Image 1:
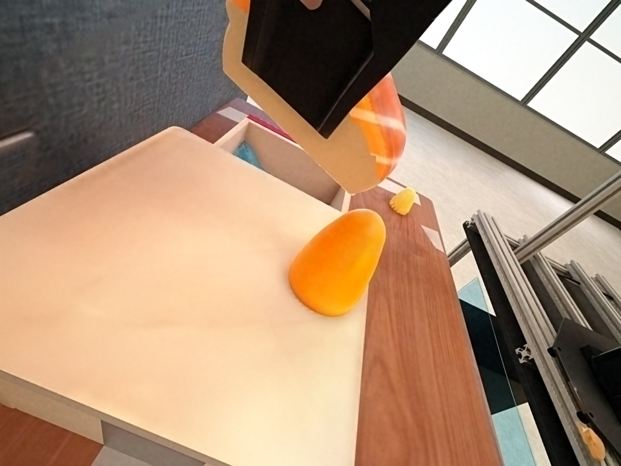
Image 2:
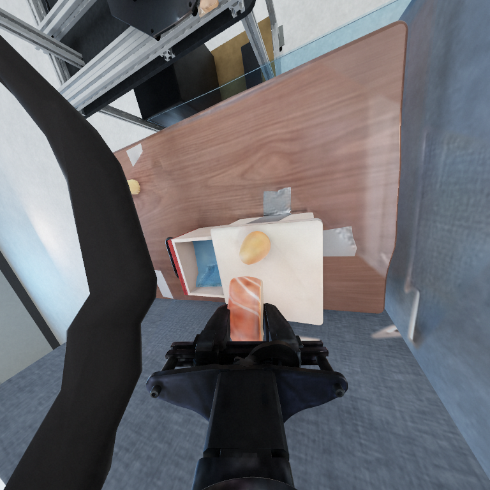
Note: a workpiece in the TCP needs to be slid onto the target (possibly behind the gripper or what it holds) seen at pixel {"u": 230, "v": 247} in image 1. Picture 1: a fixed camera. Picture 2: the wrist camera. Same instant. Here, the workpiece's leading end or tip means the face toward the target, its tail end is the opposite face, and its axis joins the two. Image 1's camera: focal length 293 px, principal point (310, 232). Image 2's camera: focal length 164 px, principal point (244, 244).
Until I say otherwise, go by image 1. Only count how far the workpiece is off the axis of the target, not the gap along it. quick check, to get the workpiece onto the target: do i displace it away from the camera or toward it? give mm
away from the camera, 2.9 mm
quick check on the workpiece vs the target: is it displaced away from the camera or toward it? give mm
toward the camera, 2.9 mm
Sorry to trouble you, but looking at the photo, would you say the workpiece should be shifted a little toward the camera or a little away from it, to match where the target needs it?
away
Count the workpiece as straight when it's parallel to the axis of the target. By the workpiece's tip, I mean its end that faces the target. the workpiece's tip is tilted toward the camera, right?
no
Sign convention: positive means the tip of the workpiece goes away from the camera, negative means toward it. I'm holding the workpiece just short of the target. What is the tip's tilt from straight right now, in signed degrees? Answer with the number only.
10
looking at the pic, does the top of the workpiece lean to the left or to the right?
right
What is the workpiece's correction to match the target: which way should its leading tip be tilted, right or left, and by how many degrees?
Right, 16 degrees
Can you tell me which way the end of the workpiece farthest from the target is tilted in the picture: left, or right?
Right
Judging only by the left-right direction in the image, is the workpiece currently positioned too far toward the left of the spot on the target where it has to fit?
No
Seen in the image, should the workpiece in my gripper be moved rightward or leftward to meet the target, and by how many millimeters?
Leftward, 7.7 mm
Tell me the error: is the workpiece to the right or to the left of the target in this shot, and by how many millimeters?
To the right, 7.7 millimeters
